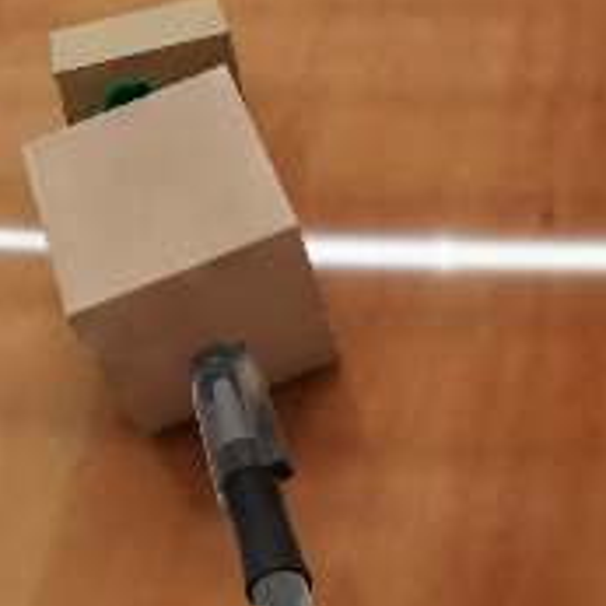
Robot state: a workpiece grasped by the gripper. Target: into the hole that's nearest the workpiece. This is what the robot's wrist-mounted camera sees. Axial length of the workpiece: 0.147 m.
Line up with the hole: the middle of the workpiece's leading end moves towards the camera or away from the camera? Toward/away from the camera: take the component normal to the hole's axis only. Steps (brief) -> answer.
Leading end at x=220, y=360, hole at x=131, y=105
Gap along the axis ≈ 121.6 mm
Pushed straight in, it lands at x=161, y=120
Its miss has a component of 20.8 px away from the camera
Scale that way ≈ 3.02 px/mm
Offset = 20.8 / 3.02 = 6.9 mm
So: towards
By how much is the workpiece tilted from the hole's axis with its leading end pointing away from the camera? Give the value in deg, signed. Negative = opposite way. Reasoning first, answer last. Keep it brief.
If it were straight, the workpiece would be seen about 37° from end-on
It's seen about 38° from end-on
Its tail end leans 38 - 37 = 1° away from the camera, so its leading end points towards the camera
So: -1
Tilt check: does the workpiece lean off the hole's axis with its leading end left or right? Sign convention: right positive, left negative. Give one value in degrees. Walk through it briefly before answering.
Leading end at x=220, y=360
50 mm back along its center line: x=267, y=521
If it were straight, that would be at x=261, y=521
The difference has a component of 5.3 px right
At about 5.57 px/mm, that's 5.3 / 5.57 = 1.0 mm
Its tail end leans asin(1.0 / 50) = 1° that way, so its leading end points left
So: -1
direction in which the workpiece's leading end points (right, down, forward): [-0.16, -0.41, 0.90]
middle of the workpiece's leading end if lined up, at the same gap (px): x=179, y=342
